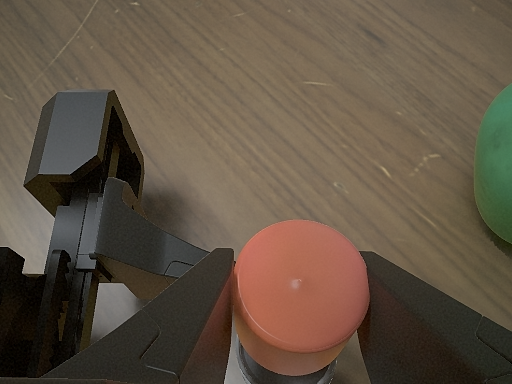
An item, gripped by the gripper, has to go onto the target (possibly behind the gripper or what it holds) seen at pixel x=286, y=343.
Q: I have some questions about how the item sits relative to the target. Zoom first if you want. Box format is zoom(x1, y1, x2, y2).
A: zoom(170, 174, 380, 384)
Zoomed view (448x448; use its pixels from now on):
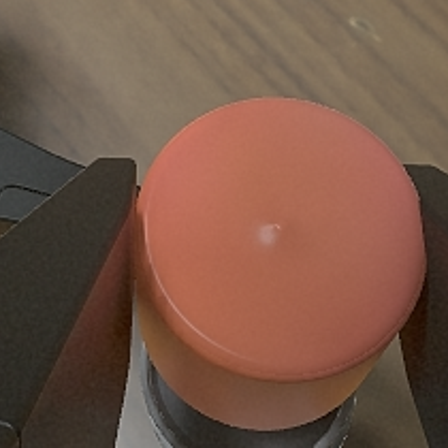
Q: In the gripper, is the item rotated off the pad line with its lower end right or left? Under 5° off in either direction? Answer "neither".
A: neither
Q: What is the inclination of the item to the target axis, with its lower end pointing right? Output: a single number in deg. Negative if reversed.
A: -5
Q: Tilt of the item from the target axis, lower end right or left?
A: Left
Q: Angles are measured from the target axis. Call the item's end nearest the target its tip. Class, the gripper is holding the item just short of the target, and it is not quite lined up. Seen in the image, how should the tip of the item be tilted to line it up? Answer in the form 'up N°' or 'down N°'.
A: up 4°
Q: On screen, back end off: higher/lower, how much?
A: Higher, 4°
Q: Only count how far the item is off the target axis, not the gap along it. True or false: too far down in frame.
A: False
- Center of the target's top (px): (247, 361)
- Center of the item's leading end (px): (260, 300)
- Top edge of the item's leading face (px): (255, 184)
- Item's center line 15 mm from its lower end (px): (272, 259)
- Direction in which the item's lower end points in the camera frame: [-0.01, 0.49, 0.87]
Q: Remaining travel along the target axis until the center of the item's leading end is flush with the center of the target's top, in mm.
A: Hard to tell when looking along the axis: roughly 0 to 13 mm. A side view would help.
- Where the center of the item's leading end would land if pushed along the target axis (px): (260, 308)
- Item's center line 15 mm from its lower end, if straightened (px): (259, 269)
